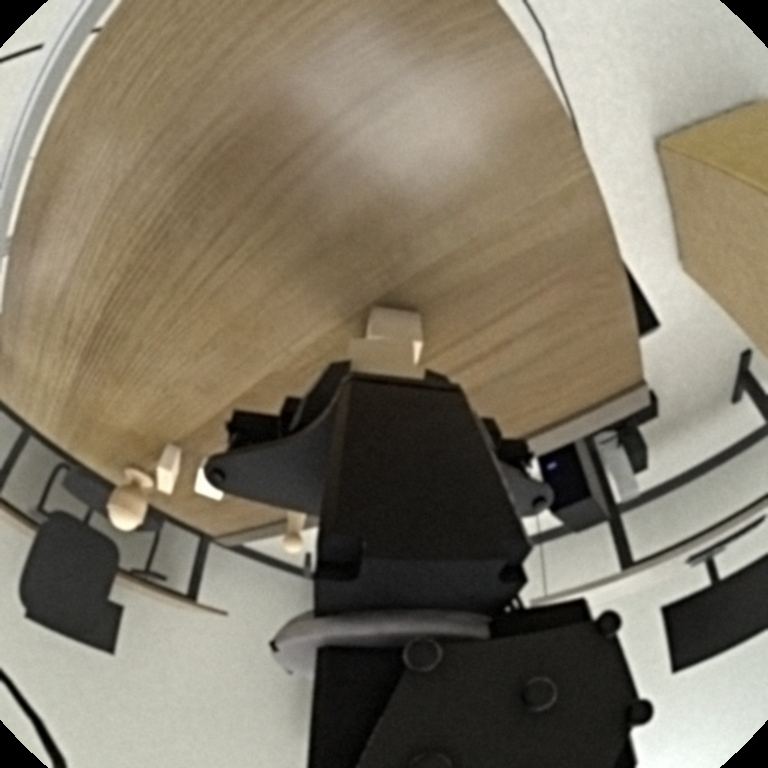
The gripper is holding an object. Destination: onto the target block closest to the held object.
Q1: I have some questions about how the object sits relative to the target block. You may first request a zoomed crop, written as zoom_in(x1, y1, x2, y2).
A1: zoom_in(310, 240, 470, 400)
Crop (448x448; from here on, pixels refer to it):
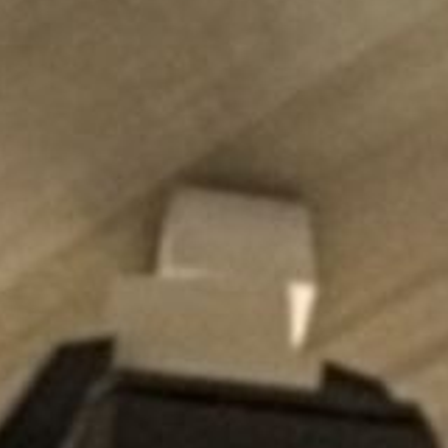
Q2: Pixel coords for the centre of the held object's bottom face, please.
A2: (204, 341)
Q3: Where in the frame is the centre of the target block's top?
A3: (228, 333)
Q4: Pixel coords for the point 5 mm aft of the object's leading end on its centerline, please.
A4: (203, 362)
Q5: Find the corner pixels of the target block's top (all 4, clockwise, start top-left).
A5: (166, 265), (317, 286), (284, 393), (147, 376)
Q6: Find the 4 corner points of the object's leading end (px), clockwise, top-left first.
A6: (111, 275), (290, 272), (288, 402), (127, 404)
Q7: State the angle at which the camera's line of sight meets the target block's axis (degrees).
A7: 41°
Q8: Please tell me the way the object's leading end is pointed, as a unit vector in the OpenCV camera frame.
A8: [0.02, -0.69, 0.72]
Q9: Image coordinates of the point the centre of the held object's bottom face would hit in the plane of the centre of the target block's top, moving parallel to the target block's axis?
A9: (206, 262)
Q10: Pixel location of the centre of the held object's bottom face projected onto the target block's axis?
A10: (229, 414)
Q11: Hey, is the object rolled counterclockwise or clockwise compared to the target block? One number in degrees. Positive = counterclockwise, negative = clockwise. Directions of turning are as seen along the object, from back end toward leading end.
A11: 12
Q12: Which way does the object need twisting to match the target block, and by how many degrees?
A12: Clockwise, 12°
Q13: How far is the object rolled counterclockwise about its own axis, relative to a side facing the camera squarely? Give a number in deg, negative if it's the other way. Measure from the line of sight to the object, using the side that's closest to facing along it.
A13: 4
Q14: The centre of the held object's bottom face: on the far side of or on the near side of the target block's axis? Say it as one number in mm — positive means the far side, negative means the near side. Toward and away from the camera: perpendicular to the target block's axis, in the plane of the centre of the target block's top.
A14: -16.9
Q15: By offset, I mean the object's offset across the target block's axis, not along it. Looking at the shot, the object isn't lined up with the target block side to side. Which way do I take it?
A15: Right
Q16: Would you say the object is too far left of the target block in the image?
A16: Yes
